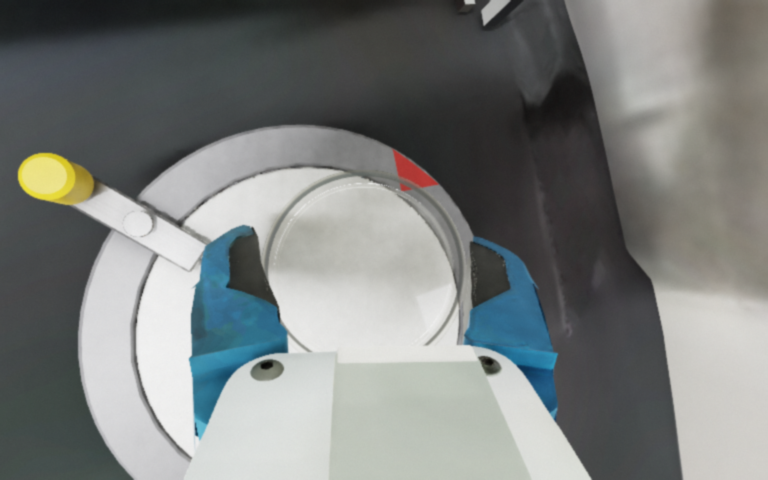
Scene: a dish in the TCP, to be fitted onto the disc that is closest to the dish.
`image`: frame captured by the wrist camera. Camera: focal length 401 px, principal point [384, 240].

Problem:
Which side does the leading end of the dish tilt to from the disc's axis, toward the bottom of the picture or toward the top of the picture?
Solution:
down
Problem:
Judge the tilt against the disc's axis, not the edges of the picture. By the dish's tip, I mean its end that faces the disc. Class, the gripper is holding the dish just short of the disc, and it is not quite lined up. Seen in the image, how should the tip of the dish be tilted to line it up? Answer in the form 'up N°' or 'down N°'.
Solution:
up 9.7°
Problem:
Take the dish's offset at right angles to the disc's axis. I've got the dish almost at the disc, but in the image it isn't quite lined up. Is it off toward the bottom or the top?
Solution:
top
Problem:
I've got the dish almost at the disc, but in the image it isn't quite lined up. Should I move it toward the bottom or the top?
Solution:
bottom
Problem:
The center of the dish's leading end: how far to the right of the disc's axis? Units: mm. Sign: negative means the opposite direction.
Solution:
18.7
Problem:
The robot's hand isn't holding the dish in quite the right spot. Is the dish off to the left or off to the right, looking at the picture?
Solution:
It's off to the right.
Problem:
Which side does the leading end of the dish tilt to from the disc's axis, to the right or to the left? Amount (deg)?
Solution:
right, 15.4°
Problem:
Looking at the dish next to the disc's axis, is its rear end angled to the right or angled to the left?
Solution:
left
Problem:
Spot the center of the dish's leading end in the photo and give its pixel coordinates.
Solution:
[364, 269]
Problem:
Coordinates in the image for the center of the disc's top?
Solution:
[318, 326]
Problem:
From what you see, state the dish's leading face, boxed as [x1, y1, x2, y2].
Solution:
[272, 182, 454, 363]
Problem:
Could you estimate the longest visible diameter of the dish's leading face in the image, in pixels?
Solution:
183 px
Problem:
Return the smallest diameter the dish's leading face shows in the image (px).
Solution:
181 px
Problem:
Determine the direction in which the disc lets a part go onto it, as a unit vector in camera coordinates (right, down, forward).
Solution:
[-0.32, 0.01, 0.95]
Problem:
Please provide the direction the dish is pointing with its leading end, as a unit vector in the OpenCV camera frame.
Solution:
[-0.06, 0.18, 0.98]
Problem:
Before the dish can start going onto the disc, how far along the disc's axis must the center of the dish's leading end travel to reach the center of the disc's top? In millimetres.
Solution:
Can't tell exactly from nearly end-on: about 17 to 40 mm. A look from the side would help.
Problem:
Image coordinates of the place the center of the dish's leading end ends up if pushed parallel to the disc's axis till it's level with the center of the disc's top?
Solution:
[352, 267]
